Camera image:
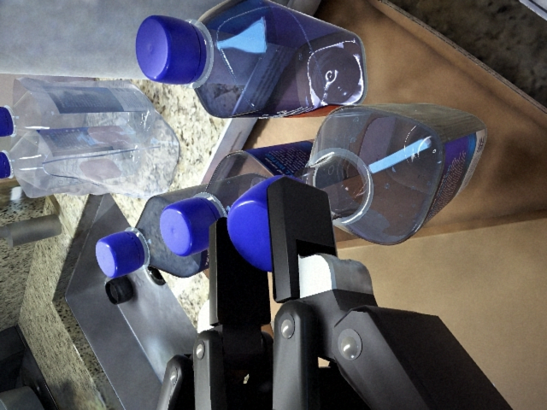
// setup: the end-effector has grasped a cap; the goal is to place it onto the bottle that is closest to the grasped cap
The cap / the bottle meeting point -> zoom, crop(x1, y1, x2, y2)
crop(230, 140, 390, 300)
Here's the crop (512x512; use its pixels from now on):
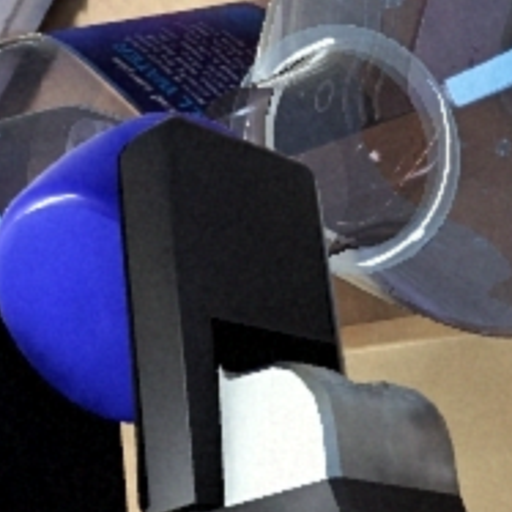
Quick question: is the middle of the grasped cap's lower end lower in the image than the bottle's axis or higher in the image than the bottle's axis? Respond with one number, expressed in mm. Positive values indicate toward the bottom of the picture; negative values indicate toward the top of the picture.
1.9
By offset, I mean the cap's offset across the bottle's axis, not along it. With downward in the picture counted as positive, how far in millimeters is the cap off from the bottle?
+1.9 mm
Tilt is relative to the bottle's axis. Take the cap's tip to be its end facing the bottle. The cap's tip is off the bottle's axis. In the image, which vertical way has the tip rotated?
Up
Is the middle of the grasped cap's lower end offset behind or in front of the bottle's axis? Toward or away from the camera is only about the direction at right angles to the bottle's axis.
Behind
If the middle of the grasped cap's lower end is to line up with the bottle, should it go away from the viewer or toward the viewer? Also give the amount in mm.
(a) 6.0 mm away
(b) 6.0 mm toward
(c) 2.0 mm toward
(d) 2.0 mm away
b
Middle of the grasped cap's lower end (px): (196, 224)
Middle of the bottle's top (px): (261, 181)
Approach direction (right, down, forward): [0.61, -0.22, 0.76]
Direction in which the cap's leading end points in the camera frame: [0.53, -0.42, 0.74]
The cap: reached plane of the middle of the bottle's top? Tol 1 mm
No
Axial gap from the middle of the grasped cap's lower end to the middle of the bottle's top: 7.2 mm
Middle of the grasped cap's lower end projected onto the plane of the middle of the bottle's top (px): (229, 210)
